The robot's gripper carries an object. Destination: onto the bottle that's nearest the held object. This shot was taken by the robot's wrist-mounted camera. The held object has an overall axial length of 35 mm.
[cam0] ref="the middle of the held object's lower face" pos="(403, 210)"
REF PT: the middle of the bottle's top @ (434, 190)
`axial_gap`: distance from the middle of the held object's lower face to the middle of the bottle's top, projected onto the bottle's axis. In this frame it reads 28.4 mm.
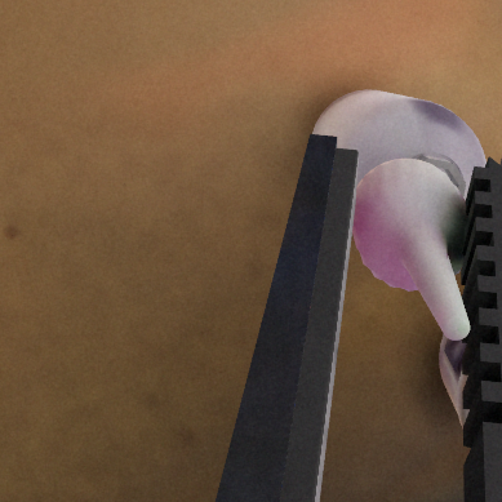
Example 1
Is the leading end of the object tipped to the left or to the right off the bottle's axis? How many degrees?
0°
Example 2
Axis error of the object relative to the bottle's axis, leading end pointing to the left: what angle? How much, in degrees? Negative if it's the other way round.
0
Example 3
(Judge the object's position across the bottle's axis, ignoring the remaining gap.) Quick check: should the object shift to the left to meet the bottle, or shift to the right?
It should shift to the right.
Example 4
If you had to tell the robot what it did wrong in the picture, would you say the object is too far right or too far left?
I'd say it's too far left.
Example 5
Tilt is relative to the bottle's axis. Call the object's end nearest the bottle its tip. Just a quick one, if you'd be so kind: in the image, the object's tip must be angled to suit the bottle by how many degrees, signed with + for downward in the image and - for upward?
+9°
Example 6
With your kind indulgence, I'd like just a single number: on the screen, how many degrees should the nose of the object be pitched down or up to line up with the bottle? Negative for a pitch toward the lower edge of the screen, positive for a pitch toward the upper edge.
-9°
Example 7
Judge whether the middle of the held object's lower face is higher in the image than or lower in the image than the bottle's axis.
Higher
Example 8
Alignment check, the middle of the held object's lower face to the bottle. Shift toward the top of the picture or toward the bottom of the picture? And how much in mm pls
1.8 mm down
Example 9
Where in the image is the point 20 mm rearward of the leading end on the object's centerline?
(427, 266)
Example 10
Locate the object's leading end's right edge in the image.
(458, 209)
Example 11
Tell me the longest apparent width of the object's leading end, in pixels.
111
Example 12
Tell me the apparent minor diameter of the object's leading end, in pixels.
103
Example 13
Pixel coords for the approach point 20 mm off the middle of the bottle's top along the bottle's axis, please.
(457, 210)
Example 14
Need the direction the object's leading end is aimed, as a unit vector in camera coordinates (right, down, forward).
[-0.10, -0.21, 0.97]
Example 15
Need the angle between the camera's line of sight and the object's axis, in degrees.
21
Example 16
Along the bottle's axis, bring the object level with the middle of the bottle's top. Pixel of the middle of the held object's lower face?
(382, 182)
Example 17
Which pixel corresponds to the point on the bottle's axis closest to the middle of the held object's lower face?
(469, 220)
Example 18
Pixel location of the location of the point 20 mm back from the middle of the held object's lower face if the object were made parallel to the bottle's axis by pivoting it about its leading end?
(427, 241)
